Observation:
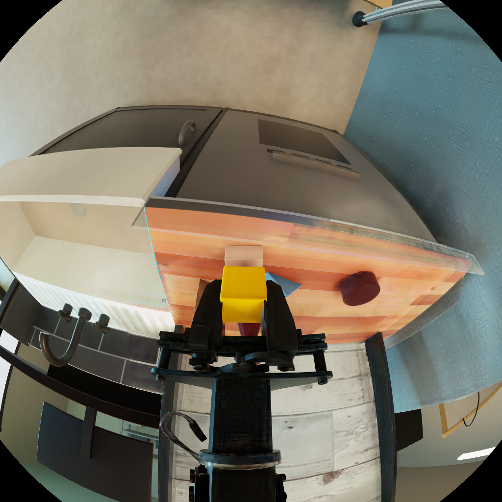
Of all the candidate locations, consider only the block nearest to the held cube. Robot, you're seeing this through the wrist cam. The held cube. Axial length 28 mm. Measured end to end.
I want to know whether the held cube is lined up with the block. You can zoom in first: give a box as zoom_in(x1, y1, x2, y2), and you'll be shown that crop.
zoom_in(190, 220, 300, 330)
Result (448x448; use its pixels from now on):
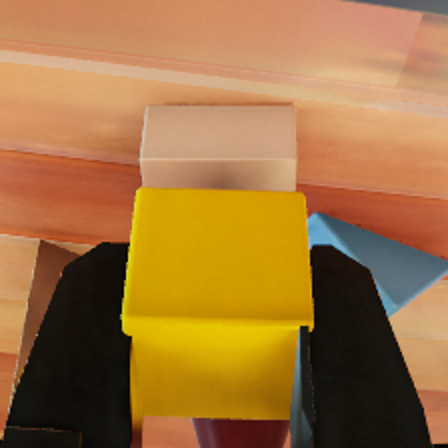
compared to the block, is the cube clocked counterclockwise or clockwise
clockwise
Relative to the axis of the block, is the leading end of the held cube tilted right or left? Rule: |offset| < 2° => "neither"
neither
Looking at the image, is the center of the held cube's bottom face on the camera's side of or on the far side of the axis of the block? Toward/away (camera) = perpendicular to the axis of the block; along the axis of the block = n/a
Camera's side
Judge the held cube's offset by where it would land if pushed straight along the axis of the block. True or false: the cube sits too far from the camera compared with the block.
False
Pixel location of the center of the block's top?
[219, 209]
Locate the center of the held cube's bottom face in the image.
[219, 242]
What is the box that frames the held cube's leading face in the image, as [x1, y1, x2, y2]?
[136, 183, 305, 293]
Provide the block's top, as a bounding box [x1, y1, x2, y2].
[137, 159, 298, 253]
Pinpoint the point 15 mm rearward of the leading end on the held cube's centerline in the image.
[217, 309]
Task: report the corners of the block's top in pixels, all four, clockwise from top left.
[137, 159], [298, 160], [291, 253], [151, 251]
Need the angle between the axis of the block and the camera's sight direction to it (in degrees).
52
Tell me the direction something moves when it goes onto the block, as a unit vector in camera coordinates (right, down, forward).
[0.01, -0.73, 0.69]
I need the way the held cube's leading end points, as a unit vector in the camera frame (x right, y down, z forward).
[0.00, -0.66, 0.75]
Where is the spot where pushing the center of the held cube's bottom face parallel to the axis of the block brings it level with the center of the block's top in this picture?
[221, 193]
